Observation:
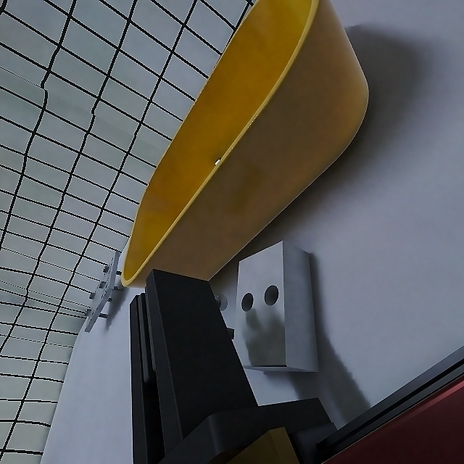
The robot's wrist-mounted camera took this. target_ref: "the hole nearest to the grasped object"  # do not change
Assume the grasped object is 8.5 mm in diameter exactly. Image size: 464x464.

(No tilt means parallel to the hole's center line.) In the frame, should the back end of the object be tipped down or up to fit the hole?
up

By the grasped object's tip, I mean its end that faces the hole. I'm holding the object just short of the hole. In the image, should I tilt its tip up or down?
Down

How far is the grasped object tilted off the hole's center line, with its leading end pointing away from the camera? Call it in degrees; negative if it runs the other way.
15

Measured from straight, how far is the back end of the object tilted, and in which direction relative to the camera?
15°, toward the camera
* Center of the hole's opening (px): (247, 302)
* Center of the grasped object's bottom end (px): (222, 302)
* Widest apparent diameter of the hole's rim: 19 px
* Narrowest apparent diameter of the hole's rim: 11 px
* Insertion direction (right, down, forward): [0.80, 0.37, 0.48]
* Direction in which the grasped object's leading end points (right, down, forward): [0.67, 0.17, 0.72]
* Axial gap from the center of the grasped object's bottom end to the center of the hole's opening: 15.3 mm
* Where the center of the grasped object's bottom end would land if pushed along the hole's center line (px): (244, 308)
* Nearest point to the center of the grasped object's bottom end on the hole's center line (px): (224, 295)
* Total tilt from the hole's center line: 20°
